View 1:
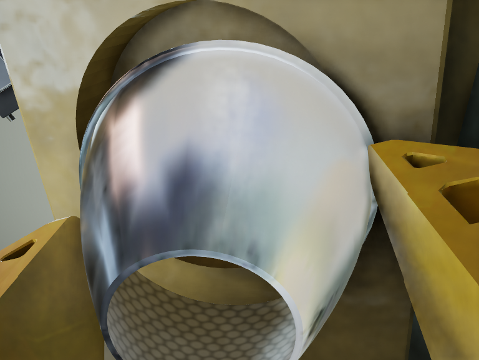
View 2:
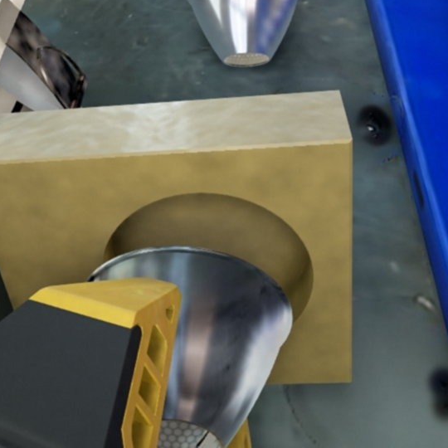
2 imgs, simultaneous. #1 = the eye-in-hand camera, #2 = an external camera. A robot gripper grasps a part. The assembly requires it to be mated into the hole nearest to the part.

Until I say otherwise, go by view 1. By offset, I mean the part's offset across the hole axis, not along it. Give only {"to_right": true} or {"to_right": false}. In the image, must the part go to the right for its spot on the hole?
{"to_right": false}
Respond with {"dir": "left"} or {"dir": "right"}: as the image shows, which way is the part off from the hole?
{"dir": "right"}
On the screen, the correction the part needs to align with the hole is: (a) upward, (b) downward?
(a) upward
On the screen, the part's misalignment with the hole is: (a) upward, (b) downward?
(b) downward
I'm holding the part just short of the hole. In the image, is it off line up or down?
down
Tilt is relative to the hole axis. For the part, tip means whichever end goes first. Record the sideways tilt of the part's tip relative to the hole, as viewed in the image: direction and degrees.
Left, 9°
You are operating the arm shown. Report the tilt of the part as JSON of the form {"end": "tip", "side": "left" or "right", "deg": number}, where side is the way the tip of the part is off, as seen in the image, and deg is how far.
{"end": "tip", "side": "left", "deg": 9}
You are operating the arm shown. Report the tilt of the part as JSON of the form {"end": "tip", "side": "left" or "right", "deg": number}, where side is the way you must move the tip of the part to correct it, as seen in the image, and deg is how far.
{"end": "tip", "side": "right", "deg": 9}
